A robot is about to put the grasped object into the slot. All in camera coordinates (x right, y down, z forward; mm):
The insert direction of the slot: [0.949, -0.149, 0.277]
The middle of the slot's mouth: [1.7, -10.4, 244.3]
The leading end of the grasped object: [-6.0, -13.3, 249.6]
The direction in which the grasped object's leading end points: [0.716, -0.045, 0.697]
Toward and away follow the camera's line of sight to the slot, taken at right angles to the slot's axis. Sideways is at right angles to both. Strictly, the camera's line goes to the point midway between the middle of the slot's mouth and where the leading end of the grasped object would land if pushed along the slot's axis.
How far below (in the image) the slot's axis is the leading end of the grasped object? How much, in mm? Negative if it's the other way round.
-4
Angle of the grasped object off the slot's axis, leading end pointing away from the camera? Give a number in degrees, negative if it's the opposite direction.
+28
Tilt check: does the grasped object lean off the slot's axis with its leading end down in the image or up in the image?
down
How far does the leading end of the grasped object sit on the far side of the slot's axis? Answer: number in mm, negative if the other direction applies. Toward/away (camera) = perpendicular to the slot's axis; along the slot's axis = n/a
+7
